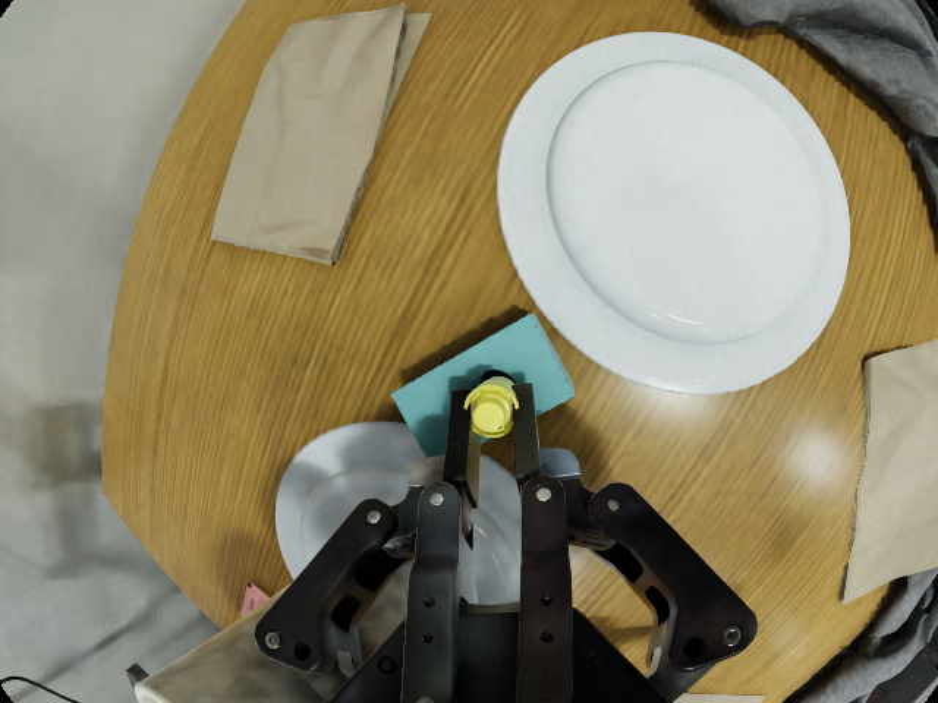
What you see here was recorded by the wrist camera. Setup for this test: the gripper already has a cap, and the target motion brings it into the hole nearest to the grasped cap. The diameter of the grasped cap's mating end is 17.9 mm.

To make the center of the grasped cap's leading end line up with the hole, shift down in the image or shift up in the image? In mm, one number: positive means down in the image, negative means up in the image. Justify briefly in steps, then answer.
Leading end at [499, 396], hole at [494, 393]
Gap along the axis ≈ 2.8 mm
Pushed straight in, it lands at [500, 394]
Its miss has a component of 0.8 px down in the image
Scale that way ≈ 2.54 px/mm
Offset = 0.8 / 2.54 = 0.3 mm
Answer: -0.3
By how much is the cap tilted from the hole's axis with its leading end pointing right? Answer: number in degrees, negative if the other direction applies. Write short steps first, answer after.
Leading end at [499, 396]
20 mm back along its center line: [491, 410]
If it were straight, that would be at [489, 408]
The difference has a component of 2.4 px right
At about 2.99 px/mm, that's 2.4 / 2.99 = 0.8 mm
Its rear end leans asin(0.8 / 20) = 2° that way, so its leading end points left
Answer: -2
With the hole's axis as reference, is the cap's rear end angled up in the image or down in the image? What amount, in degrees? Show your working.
Leading end at [499, 396]
20 mm back along its center line: [491, 410]
If it were straight, that would be at [489, 408]
The difference has a component of 2.5 px down in the image
At about 2.94 px/mm, that's 2.5 / 2.94 = 0.9 mm
Its rear end leans asin(0.9 / 20) = 3° that way, so its leading end points up in the image
Answer: Down, 3°
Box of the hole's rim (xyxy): [471, 369, 518, 416]
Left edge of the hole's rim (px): [471, 392]
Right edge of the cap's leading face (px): [519, 396]
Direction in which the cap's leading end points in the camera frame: [0.20, -0.14, 0.97]
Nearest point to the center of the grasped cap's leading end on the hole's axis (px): [493, 394]
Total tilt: 3°
